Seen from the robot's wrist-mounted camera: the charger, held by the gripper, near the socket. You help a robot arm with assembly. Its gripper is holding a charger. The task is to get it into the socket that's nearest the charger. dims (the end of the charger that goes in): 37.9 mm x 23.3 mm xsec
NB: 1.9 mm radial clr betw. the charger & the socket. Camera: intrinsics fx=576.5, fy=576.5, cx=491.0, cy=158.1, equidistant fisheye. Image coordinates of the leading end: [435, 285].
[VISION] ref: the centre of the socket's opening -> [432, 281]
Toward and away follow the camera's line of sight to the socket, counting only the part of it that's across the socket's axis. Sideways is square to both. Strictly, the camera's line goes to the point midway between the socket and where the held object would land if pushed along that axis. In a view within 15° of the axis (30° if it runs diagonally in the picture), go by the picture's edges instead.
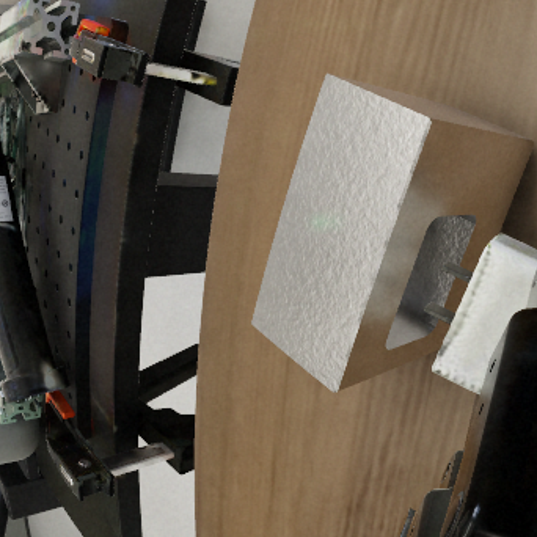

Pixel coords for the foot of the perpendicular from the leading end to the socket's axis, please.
[449, 291]
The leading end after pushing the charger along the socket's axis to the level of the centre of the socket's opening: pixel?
[418, 275]
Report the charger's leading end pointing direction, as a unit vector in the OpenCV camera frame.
[-0.90, -0.40, 0.16]
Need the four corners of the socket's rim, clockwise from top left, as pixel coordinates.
[431, 216], [480, 213], [433, 333], [381, 352]
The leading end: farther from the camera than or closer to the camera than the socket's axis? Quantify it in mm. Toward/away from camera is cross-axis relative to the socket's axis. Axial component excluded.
closer, 9.9 mm
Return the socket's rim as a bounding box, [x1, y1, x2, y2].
[381, 213, 480, 352]
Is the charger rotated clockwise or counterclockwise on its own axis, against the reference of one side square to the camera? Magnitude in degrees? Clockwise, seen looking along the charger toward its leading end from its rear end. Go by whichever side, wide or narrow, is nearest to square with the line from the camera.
counterclockwise, 19.9 deg
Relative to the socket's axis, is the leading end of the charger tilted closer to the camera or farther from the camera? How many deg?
closer, 15.6 deg
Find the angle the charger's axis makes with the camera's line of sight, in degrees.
81.4 deg
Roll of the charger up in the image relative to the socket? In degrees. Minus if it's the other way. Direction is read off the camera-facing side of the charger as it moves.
1.5
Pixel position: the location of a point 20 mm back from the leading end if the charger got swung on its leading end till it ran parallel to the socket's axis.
[498, 322]
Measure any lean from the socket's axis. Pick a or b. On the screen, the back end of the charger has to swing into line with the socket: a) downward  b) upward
a
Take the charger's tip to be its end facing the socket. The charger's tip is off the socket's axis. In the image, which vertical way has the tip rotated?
Down
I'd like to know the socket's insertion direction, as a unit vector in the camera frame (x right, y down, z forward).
[-0.82, -0.37, 0.43]
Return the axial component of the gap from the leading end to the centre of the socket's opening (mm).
6.0 mm
